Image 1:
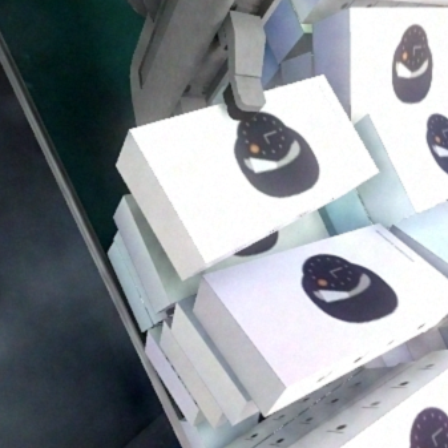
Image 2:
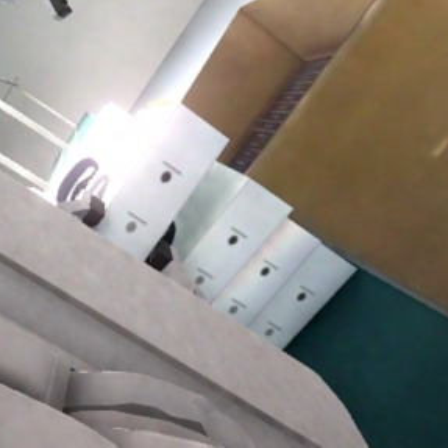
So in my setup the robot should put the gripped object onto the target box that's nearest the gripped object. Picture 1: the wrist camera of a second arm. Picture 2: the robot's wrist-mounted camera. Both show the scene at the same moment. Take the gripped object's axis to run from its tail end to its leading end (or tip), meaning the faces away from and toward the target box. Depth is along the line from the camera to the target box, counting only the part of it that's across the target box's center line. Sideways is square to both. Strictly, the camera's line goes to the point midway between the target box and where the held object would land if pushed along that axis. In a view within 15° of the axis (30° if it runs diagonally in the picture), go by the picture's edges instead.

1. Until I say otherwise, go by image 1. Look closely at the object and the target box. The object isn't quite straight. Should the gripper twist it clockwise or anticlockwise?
clockwise
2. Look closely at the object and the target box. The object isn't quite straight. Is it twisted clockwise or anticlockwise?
anticlockwise
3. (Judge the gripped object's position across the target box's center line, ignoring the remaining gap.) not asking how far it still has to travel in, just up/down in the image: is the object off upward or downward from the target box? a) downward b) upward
b
